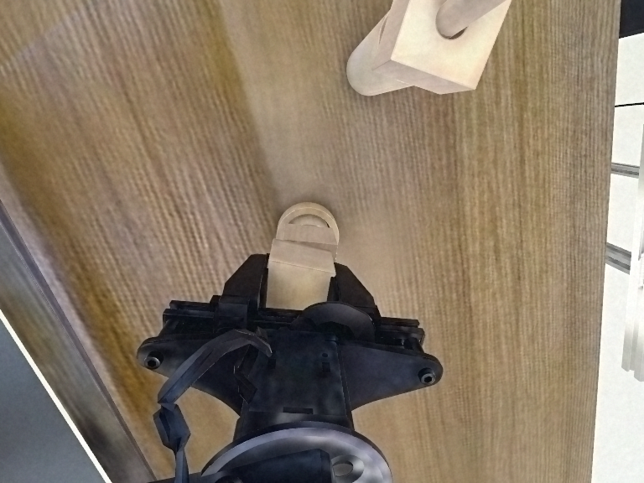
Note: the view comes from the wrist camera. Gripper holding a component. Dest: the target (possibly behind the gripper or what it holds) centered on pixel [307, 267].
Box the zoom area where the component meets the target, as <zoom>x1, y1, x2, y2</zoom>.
<zoom>200, 180, 360, 340</zoom>
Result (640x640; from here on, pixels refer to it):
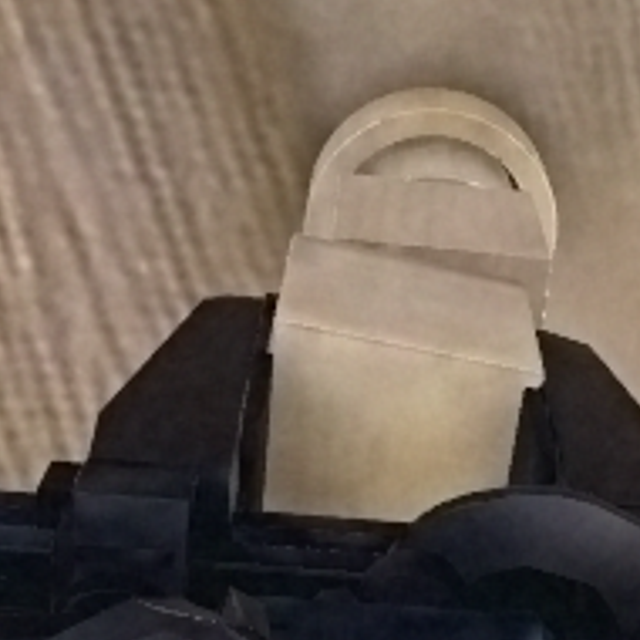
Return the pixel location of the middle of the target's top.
(431, 349)
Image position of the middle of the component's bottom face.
(386, 356)
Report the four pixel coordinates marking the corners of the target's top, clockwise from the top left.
(329, 236), (554, 256), (525, 455), (312, 439)
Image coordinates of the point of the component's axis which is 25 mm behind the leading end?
(383, 444)
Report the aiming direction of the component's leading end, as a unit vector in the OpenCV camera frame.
[-0.06, -0.33, 0.94]
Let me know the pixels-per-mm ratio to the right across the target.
7.4
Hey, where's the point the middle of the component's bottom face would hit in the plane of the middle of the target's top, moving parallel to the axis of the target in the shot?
(386, 349)
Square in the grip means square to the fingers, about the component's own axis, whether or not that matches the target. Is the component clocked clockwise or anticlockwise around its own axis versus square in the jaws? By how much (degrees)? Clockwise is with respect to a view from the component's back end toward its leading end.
Clockwise, 7°
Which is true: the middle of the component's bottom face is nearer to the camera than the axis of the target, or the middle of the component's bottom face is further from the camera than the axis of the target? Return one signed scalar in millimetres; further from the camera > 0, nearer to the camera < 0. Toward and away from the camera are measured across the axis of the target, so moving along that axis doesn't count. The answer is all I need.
0
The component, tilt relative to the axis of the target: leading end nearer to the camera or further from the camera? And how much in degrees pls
0°
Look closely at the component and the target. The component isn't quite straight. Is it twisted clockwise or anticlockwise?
clockwise
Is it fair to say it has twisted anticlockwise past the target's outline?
No
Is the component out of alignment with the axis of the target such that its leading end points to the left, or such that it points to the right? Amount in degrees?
Right, 1°
